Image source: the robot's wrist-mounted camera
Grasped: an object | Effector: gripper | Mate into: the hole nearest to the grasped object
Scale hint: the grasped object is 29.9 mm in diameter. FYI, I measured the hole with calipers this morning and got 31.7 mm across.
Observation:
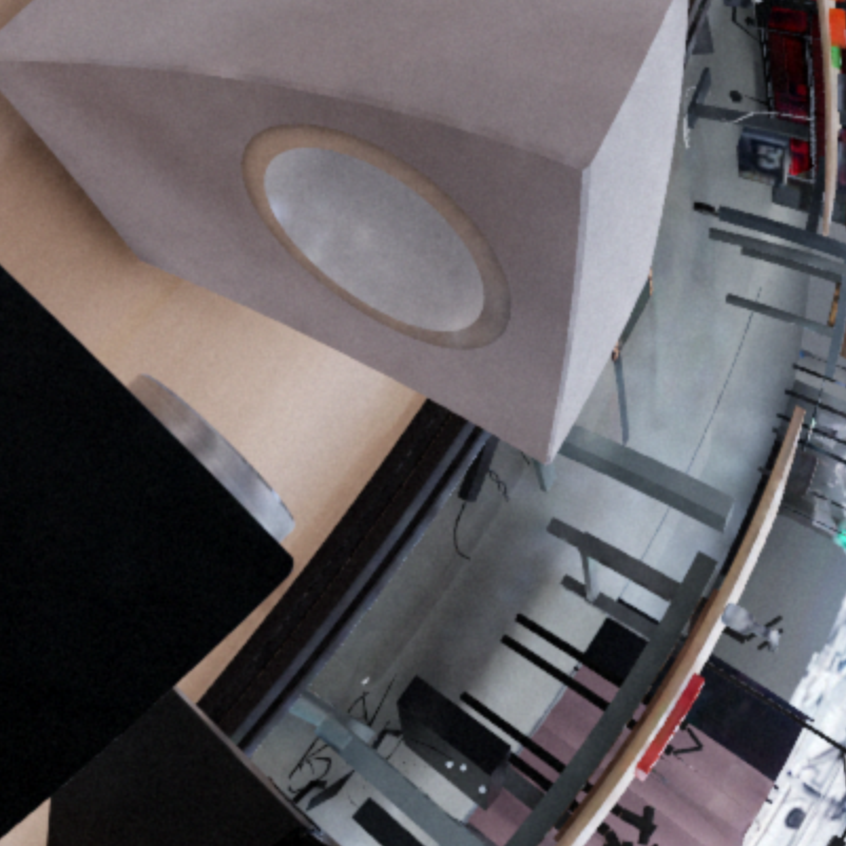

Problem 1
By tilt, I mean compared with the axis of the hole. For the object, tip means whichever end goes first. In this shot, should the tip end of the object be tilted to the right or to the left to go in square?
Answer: It should be tilted to the left.
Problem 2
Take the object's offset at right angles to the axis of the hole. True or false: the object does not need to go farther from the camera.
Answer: True
